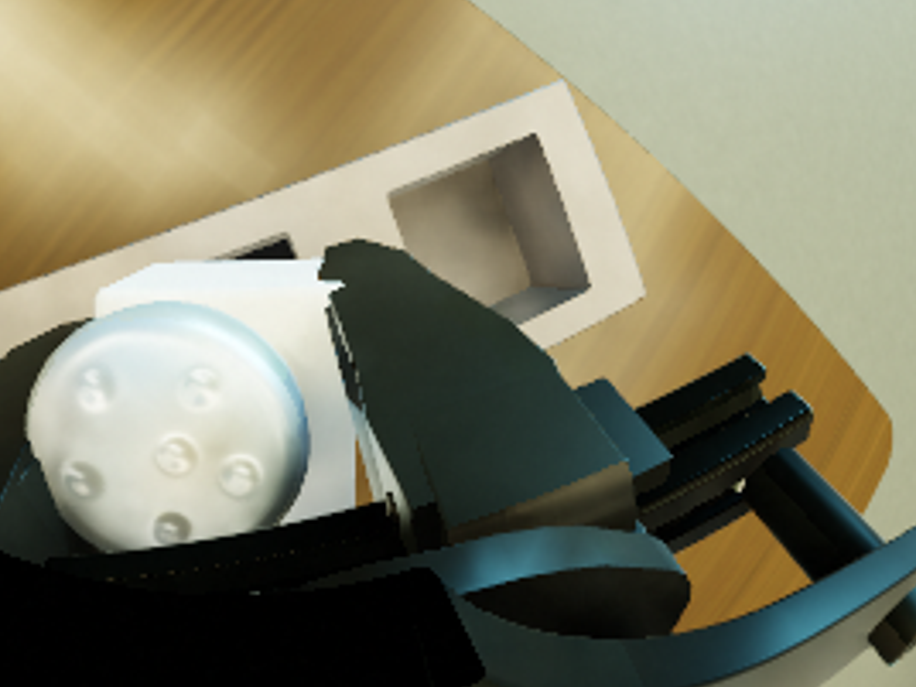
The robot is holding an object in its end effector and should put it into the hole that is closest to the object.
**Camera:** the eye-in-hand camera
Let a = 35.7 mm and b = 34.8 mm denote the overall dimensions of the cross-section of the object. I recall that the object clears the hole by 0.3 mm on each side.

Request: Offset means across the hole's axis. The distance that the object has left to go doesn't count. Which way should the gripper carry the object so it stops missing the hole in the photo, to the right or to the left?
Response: It should carry it to the left.
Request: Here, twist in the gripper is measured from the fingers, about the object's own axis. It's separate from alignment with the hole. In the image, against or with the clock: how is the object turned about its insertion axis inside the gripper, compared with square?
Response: with the clock
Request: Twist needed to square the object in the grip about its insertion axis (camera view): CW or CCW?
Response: CCW
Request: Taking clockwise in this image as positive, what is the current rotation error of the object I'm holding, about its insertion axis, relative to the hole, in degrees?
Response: +19°
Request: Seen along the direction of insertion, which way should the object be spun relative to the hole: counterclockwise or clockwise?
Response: It should be spun counterclockwise.
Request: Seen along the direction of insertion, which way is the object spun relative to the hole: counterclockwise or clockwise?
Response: It's spun clockwise.
